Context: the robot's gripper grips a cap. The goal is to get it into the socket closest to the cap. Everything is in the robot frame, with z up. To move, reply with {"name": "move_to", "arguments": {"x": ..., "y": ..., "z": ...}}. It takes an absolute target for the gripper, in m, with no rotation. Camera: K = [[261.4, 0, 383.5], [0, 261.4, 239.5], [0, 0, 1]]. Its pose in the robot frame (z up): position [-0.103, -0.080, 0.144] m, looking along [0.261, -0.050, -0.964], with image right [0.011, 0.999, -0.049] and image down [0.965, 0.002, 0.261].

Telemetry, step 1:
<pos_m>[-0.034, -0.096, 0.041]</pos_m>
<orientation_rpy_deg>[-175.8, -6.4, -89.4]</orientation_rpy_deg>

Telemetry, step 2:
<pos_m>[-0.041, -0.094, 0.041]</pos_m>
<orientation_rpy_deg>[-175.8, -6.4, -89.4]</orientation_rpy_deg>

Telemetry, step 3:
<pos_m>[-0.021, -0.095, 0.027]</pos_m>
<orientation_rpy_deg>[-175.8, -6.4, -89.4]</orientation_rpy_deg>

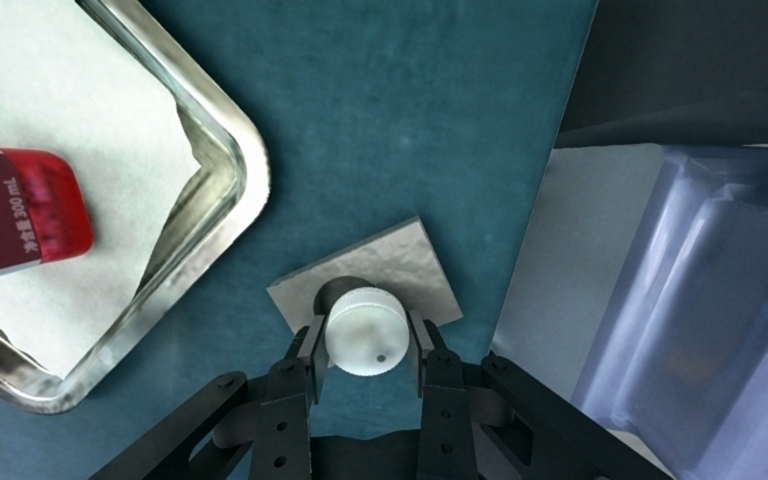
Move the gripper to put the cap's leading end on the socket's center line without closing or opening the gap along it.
{"name": "move_to", "arguments": {"x": -0.024, "y": -0.105, "z": 0.027}}
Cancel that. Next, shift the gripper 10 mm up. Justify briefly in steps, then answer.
Now at [-0.021, -0.095, 0.027]
Move by [0.000, 0.000, 0.010]
x: -0.021 + 0.000 = -0.021
y: -0.095 + 0.000 = -0.095
z: 0.027 + 0.010 = 0.037
Answer: {"name": "move_to", "arguments": {"x": -0.021, "y": -0.095, "z": 0.037}}
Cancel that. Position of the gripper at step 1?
[-0.034, -0.096, 0.041]
